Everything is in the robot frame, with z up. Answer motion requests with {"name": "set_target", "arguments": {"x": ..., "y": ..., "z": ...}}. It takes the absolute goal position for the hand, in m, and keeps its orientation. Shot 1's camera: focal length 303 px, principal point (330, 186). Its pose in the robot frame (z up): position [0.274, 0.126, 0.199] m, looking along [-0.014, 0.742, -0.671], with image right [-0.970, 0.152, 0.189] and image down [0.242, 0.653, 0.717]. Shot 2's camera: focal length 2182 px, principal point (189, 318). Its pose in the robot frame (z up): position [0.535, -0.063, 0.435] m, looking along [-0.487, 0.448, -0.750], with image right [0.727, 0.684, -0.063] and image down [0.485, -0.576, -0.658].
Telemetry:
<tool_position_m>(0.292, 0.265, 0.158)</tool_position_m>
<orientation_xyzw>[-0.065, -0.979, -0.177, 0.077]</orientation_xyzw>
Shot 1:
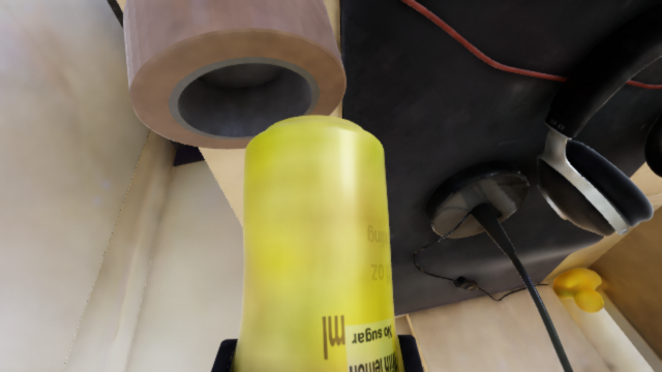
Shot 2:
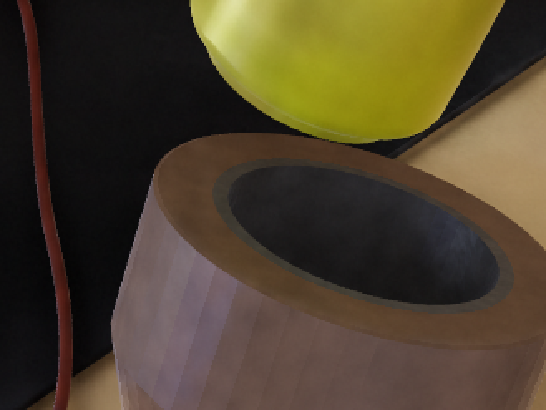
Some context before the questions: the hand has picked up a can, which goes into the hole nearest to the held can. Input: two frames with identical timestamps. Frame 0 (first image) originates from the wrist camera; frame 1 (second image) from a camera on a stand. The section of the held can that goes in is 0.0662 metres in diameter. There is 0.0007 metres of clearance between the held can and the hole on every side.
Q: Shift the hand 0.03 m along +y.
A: {"name": "set_target", "arguments": {"x": 0.292, "y": 0.295, "z": 0.158}}
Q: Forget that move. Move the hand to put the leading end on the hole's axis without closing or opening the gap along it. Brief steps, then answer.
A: Now at (0.292, 0.265, 0.158)
Move by (0.029, 0.001, -0.001)
x: 0.292 + 0.029 = 0.321
y: 0.265 + 0.001 = 0.266
z: 0.158 - 0.001 = 0.157
Answer: {"name": "set_target", "arguments": {"x": 0.321, "y": 0.266, "z": 0.157}}
